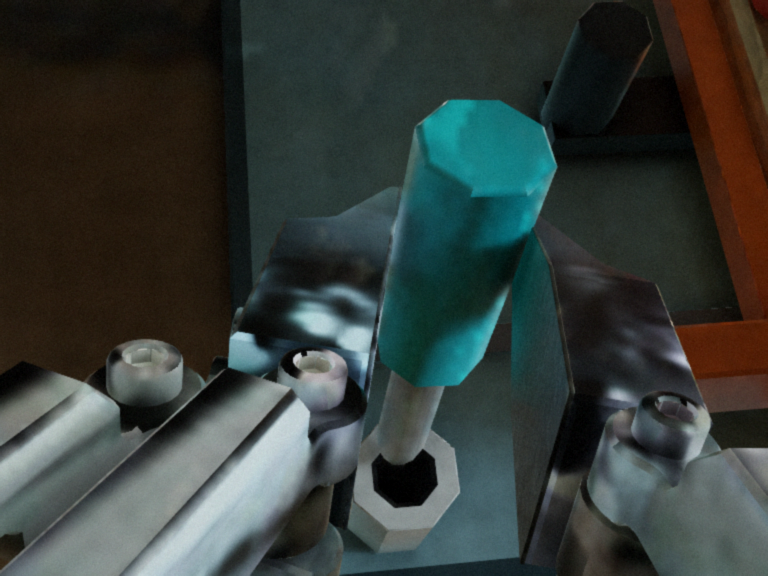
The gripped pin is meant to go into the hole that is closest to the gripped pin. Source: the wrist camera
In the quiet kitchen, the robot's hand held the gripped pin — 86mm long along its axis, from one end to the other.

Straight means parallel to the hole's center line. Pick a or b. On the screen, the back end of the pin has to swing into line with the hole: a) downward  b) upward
a
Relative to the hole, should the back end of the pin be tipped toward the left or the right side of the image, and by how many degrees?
Toward the left side, 3 degrees
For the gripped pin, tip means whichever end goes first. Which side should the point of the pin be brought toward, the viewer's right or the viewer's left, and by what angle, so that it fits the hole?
The viewer's right, 3°
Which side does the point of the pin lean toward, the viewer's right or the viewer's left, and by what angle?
The viewer's left, 3°
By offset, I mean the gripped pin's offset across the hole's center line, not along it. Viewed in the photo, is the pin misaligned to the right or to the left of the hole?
Left
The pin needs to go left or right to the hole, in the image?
Right
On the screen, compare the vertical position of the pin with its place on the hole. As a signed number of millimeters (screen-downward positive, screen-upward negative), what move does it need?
+3 mm
